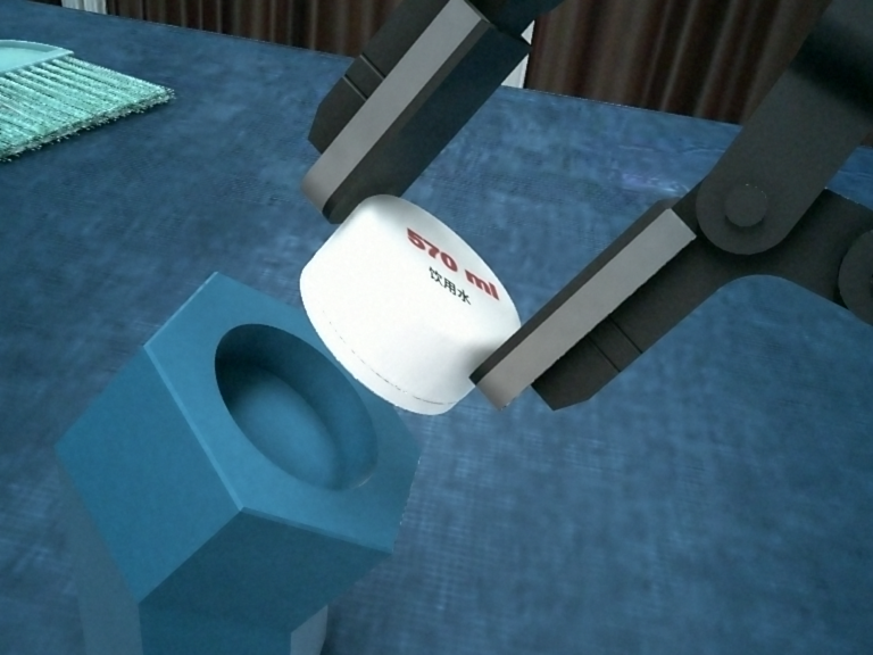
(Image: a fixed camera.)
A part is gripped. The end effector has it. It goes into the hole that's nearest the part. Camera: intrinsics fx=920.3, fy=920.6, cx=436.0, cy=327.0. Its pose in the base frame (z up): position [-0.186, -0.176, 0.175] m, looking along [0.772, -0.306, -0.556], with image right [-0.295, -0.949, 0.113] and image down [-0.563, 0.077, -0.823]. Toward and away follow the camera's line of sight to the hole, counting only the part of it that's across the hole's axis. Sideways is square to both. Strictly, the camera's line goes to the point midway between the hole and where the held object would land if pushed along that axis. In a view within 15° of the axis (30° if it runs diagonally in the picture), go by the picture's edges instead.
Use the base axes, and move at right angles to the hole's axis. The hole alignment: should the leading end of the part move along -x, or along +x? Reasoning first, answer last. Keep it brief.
Move toward the bottom of the picture ≈ -0.8 mm, along [-0.58, -0.61, -0.54]
Move to the far side ≈ 1.7 mm, along [0.79, -0.56, -0.22]
x: -0.8 × -0.58 + 1.7 × 0.79 = 1.8 mm
Answer: +x
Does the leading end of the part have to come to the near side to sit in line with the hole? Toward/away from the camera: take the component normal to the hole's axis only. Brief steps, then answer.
Leading end at (379, 336), hole at (300, 403)
Gap along the axis ≈ 20.9 mm
Pushed straight in, it lands at (300, 411)
Its miss has a component of 5.7 px to the near side
Scale that way ≈ 3.29 px/mm
Offset = 5.7 / 3.29 = 1.7 mm
Answer: no
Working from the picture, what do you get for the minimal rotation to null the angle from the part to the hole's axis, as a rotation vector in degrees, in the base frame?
[1, -2, -1]
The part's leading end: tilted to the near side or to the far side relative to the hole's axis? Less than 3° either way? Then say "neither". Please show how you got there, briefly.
If it were straight, the part would be seen about 63° from end-on
It's seen about 64° from end-on
Its back end leans 64 - 63 = 1° to the far side, so its leading end points to the near side
Answer: neither
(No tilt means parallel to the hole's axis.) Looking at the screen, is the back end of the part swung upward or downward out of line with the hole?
upward
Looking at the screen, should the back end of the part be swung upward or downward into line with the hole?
downward
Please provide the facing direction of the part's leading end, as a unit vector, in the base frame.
[0.14, 0.55, -0.82]
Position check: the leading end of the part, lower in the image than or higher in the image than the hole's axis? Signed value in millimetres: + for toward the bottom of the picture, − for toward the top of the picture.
0.8
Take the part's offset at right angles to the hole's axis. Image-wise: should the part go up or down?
Up
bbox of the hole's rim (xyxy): [215, 323, 378, 490]
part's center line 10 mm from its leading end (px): (419, 295)
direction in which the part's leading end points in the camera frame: [-0.66, 0.64, 0.40]
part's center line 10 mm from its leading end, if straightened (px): (420, 297)
